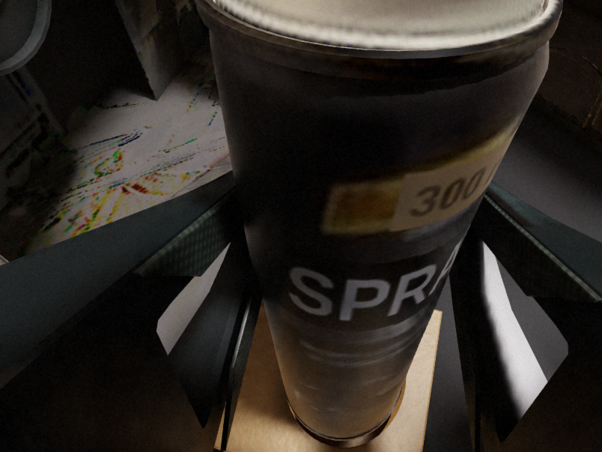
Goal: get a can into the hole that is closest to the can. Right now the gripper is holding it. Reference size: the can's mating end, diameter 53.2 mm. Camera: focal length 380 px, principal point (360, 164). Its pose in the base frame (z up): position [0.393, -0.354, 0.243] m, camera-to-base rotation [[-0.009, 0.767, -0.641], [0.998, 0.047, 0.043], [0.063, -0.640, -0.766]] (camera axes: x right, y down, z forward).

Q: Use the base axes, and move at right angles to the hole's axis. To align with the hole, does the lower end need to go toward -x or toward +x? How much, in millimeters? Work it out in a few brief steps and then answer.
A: Move to the right ≈ 0.8 mm, along [-0.01, 1.00, 0.00]
Move toward the bottom of the picture ≈ 0.8 mm, along [1.00, 0.01, 0.00]
x: 0.8 × -0.01 + 0.8 × 1.0 = 0.8 mm
Answer: 0.8 mm +x
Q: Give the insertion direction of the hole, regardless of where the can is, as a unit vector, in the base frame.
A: [0.00, 0.00, -1.00]
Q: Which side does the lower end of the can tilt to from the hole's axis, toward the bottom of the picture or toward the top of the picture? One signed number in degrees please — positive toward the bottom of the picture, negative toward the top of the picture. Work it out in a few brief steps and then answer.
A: Lower end at (344, 367)
50 mm back along its center line: (349, 316)
If it were straight, that would be at (348, 333)
The difference has a component of 17.0 px toward the top of the picture
At about 3.04 px/mm, that's 17.0 / 3.04 = 5.6 mm
Its tail end leans asin(5.6 / 50) = 6° that way, so its lower end points toward the bottom of the picture
Answer: 6
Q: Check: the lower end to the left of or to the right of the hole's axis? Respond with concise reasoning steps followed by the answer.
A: Lower end at (344, 367), hole at (345, 370)
Gap along the axis ≈ 2.8 mm
Pushed straight in, it lands at (343, 368)
Its miss has a component of 1.8 px to the left
Scale that way ≈ 2.26 px/mm
Offset = 1.8 / 2.26 = 0.8 mm
Answer: Left
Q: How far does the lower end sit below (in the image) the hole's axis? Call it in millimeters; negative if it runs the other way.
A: -0.8
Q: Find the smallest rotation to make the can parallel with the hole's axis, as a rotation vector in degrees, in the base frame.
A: [0, 6, 0]
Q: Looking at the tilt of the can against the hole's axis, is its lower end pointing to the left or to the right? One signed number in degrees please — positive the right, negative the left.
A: 0
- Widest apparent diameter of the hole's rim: 139 px
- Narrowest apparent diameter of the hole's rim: 121 px
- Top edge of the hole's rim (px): (347, 308)
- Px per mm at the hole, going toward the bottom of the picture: 2.5
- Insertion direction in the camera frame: [-0.06, 0.64, 0.77]
